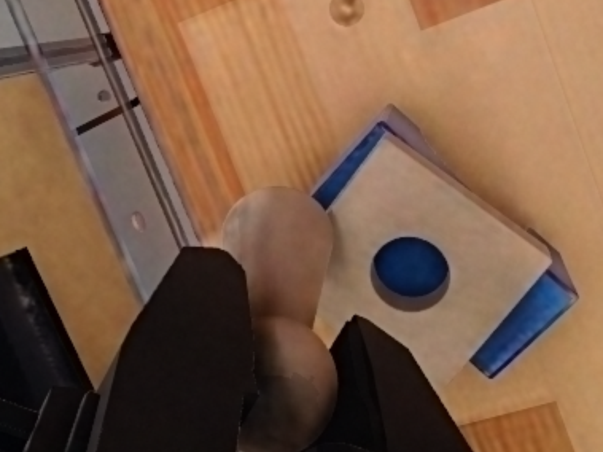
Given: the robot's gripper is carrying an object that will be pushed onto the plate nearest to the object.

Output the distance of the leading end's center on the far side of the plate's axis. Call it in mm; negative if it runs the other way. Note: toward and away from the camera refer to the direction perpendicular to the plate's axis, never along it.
0
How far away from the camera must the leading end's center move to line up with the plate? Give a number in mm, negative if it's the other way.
0
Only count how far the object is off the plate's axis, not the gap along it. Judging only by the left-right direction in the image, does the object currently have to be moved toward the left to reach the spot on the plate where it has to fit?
No
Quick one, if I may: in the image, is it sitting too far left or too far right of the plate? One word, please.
left
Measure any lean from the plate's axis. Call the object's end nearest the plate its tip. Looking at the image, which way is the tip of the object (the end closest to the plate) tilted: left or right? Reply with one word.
left
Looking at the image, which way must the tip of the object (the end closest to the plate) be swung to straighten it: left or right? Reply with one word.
right
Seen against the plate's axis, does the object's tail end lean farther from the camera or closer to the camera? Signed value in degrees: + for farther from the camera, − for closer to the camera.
3.3
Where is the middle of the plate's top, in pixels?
[408, 273]
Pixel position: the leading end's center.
[277, 236]
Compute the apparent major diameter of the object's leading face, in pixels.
112 px
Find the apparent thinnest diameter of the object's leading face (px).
101 px
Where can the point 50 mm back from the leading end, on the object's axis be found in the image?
[271, 384]
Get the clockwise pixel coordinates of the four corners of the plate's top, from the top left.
[383, 136], [555, 261], [433, 404], [271, 285]
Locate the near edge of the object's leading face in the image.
[295, 187]
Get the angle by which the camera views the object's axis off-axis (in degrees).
26.0°
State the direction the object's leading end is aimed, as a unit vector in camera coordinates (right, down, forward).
[-0.03, -0.30, 0.95]
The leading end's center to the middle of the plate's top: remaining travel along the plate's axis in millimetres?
8 mm
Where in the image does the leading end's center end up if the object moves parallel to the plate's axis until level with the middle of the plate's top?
[285, 225]
